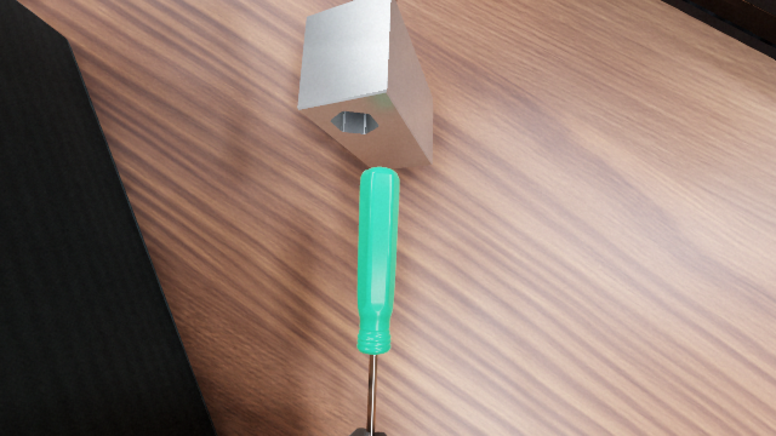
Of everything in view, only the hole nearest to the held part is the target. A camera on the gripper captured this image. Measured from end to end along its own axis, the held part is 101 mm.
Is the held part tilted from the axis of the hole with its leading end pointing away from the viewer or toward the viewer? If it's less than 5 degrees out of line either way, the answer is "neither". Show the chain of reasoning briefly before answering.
If it were straight, the held part would be seen about 71° from end-on
It's seen about 73° from end-on
Its rear end leans 73 - 71 = 2° away from the viewer, so its leading end points toward the viewer
Answer: neither
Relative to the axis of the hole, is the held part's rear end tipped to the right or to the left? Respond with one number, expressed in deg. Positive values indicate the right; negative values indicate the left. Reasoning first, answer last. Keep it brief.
Leading end at x=380, y=169
50 mm back along its center line: x=373, y=344
If it were straight, that would be at x=372, y=347
The difference has a component of 1.3 px to the right
At about 3.68 px/mm, that's 1.3 / 3.68 = 0.4 mm
Its rear end leans asin(0.4 / 50) = 0° that way
Answer: 0
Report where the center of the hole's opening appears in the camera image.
x=354, y=123
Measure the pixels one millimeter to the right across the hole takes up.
3.4
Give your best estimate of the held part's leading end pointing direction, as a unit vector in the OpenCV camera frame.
[0.03, -0.99, 0.13]
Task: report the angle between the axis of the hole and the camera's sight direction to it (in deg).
62 degrees
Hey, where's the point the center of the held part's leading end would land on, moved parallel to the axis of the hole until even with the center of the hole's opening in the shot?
x=382, y=128
